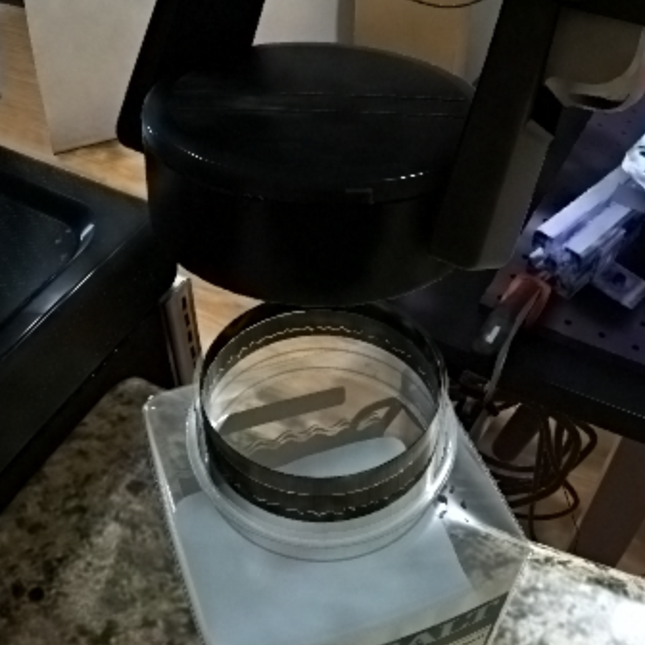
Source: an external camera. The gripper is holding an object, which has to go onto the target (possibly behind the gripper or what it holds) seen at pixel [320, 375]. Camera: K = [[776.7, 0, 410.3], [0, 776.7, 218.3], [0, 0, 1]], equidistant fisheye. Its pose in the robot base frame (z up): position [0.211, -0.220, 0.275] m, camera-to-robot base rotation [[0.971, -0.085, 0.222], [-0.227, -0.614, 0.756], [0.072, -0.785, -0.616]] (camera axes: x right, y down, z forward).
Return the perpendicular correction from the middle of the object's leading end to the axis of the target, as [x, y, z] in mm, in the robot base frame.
[-0.4, -6.7, 0.0]

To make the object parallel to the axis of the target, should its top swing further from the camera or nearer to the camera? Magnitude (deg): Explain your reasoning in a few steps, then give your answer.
If it were straight, the object would be seen about 53° from end-on
It's seen about 59° from end-on
Its top leans 59 - 53 = 6° further from the camera, so its bottom points nearer to the camera
=> 6° nearer

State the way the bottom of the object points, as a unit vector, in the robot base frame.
[-0.05, -0.11, -0.99]

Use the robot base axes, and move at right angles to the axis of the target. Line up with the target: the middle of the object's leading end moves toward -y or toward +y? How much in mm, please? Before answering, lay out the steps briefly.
Move to the right ≈ 0.5 mm, along [0.99, -0.13, 0.00]
Move further from the camera ≈ -6.7 mm, along [0.13, 0.99, 0.00]
y: 0.5 × -0.13 + -6.7 × 0.99 = -6.7 mm
=> 6.7 mm -y

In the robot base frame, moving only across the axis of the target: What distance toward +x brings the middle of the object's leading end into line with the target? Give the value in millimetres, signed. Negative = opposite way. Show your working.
Move to the right ≈ 0.5 mm, along [0.99, -0.13, 0.00]
Move further from the camera ≈ -6.7 mm, along [0.13, 0.99, 0.00]
x: 0.5 × 0.99 + -6.7 × 0.13 = -0.4 mm
=> -0.4

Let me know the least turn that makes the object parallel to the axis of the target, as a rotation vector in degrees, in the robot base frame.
[6, -3, 0]

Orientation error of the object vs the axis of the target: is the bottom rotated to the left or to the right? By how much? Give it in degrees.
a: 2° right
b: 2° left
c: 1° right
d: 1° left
b

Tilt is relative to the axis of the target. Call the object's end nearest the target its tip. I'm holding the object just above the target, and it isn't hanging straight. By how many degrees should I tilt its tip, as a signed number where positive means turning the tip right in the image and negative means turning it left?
2°

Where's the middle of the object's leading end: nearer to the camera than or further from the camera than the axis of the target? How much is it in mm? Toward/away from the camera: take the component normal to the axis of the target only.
6.7 mm further

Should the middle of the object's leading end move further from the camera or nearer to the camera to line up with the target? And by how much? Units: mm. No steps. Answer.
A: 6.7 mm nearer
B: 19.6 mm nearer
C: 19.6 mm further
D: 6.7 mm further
A

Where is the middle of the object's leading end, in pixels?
[315, 205]

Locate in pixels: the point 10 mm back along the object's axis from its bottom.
[318, 151]

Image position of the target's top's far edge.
[319, 286]

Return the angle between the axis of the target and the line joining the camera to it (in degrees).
40

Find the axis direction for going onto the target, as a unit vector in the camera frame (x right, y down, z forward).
[-0.07, 0.78, 0.62]

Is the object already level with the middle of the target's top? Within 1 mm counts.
No

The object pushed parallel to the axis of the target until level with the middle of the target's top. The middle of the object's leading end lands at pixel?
[317, 349]

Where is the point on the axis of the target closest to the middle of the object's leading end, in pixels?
[319, 231]

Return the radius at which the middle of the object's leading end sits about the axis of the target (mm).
6.7
